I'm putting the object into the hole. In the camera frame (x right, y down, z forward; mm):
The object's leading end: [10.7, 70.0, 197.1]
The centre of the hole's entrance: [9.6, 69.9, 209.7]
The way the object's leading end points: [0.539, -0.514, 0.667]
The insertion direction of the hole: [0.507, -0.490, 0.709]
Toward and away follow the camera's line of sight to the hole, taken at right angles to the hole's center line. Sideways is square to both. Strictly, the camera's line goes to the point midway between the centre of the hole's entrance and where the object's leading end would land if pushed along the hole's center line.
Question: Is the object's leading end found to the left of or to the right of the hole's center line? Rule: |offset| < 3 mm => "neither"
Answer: Right
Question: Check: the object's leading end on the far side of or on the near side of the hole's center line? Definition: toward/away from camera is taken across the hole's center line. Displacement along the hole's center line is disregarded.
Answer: Near side
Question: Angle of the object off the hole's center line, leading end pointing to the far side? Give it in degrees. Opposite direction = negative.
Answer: -3
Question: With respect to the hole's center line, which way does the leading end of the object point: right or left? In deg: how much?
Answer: 1° right
